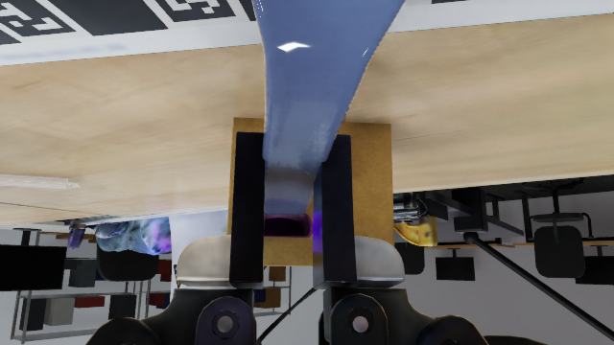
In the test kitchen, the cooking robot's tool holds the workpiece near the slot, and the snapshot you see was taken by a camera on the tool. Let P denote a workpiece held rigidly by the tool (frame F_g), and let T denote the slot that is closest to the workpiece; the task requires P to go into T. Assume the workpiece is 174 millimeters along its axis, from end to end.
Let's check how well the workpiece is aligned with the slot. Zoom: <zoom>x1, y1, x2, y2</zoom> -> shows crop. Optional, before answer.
<zoom>200, 140, 330, 270</zoom>
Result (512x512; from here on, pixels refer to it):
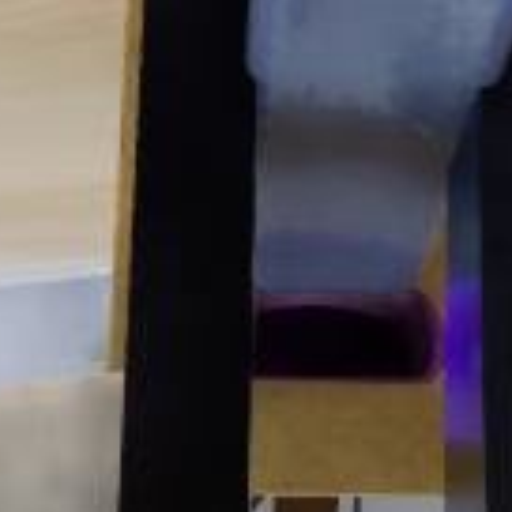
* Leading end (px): (323, 281)
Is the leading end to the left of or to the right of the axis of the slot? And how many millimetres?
Right, 0.4 mm
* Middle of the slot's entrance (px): (318, 323)
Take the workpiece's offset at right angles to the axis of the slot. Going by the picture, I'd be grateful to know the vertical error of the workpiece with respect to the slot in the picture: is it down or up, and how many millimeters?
Up, 4.1 mm
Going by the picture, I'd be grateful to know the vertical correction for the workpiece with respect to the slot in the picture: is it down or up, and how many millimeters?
Down, 4.1 mm
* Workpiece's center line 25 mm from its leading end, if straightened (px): (330, 246)
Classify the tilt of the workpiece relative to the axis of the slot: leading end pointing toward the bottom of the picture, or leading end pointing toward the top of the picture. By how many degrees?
Down, 5°
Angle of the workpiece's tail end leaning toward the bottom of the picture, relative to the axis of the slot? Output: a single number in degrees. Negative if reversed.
-5
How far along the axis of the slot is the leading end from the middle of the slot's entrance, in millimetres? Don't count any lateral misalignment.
Can't tell exactly when looking along the axis: probably 0 to 6 mm. A look from the side would help.
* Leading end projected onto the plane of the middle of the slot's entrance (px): (322, 283)
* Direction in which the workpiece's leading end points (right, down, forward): [-0.10, 0.31, 0.95]
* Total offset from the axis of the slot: 4.1 mm
